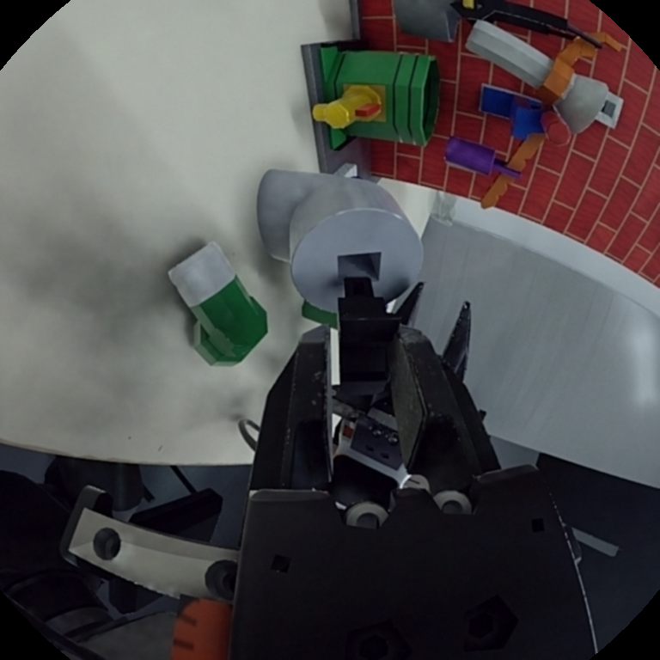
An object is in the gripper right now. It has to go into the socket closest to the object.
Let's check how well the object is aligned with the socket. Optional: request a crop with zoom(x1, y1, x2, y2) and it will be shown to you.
zoom(270, 220, 440, 390)
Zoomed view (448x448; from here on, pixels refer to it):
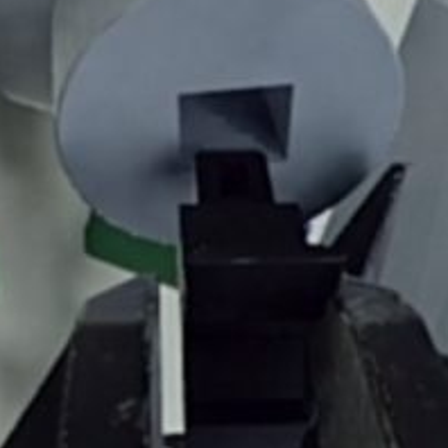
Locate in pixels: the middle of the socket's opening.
[235, 129]
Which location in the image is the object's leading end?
[227, 166]
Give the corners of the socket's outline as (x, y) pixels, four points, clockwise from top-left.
[177, 94], [294, 83], [287, 161], [180, 172]
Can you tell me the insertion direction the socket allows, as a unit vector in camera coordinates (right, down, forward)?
[-0.12, -0.77, 0.62]
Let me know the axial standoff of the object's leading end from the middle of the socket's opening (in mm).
4 mm
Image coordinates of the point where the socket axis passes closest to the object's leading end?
[239, 142]
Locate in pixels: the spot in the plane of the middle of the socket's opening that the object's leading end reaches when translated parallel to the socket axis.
[223, 153]
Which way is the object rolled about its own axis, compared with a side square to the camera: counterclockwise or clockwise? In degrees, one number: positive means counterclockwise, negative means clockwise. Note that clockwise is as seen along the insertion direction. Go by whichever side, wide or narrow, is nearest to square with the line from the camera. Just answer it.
-8
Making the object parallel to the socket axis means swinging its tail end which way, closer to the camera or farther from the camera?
farther
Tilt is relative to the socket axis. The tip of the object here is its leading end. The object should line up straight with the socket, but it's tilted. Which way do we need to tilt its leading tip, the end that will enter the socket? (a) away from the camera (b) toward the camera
b
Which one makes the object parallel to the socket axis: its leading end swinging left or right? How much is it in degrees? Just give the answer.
left, 5°
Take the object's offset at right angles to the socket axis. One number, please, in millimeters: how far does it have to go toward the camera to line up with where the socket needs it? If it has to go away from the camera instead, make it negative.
+5 mm
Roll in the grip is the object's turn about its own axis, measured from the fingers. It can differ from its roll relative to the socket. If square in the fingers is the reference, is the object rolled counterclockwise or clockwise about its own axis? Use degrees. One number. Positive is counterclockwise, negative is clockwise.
-1
